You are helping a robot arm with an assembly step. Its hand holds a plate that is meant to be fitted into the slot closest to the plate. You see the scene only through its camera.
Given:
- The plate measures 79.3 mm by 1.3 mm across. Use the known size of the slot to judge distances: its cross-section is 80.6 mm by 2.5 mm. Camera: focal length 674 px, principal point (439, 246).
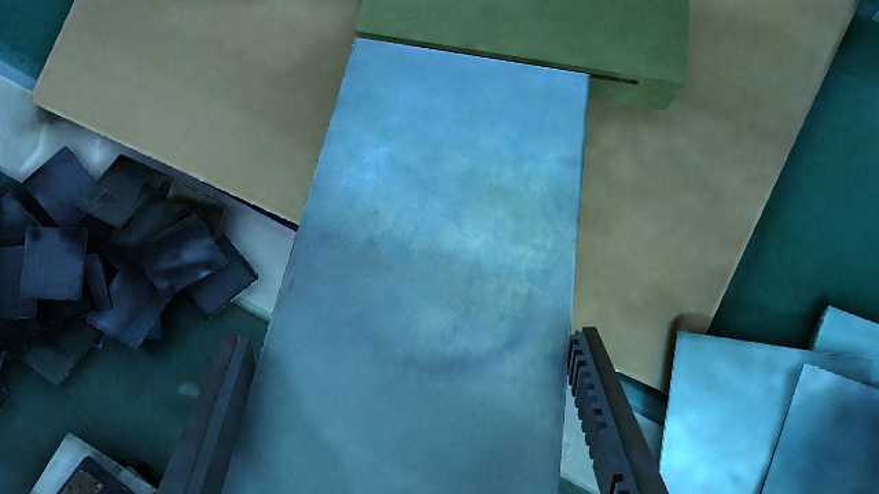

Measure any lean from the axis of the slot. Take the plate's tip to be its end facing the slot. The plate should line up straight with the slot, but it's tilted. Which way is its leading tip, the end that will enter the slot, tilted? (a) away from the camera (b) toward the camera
a

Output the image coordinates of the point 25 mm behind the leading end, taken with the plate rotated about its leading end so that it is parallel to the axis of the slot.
(460, 121)

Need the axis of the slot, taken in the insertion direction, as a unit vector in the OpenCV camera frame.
[0.17, -0.93, 0.34]

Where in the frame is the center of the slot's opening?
(520, 64)

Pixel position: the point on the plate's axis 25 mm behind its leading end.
(461, 114)

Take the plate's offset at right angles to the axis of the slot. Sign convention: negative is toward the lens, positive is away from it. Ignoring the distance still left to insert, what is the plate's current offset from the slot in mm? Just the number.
-5

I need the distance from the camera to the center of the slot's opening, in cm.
24.0 cm

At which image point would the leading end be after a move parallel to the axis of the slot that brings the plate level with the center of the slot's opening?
(473, 48)

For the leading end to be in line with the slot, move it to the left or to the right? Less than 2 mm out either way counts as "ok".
right

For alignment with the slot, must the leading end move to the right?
yes

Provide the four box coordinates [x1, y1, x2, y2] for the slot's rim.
[404, 43, 639, 85]

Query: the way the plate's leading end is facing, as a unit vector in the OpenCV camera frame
[0.16, -0.87, 0.46]

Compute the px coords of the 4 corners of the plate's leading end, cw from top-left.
(356, 36), (589, 73), (588, 76), (356, 39)
